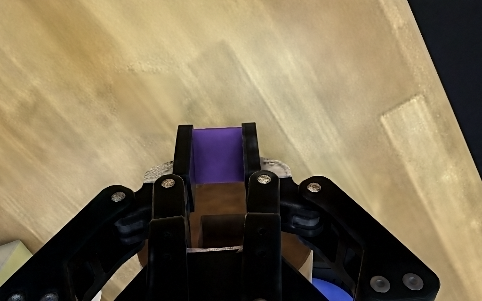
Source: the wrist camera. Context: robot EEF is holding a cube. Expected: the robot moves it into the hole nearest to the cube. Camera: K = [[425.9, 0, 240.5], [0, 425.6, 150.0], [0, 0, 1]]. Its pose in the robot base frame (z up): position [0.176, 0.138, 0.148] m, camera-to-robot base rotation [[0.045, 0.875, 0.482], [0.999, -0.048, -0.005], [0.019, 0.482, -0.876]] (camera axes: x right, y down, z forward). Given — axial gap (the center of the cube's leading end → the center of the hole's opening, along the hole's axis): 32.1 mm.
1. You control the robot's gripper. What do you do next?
Swing the cube's tail end 25° towards the camera, pivoting on its leading end. Then slide it straight in.
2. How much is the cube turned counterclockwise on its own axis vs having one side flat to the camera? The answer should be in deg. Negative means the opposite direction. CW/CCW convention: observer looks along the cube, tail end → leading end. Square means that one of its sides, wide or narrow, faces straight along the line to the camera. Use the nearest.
-1
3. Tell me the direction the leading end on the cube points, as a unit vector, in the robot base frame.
[0.91, -0.01, 0.42]
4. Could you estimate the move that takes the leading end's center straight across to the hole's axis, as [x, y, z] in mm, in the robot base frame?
[0.0, 0.2, -0.2]
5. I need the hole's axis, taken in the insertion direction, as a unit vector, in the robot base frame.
[1.00, 0.00, 0.00]
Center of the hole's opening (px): [225, 230]
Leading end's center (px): [220, 179]
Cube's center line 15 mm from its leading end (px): [219, 149]
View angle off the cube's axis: 82°
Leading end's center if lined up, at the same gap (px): [221, 179]
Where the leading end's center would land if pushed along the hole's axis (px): [224, 230]
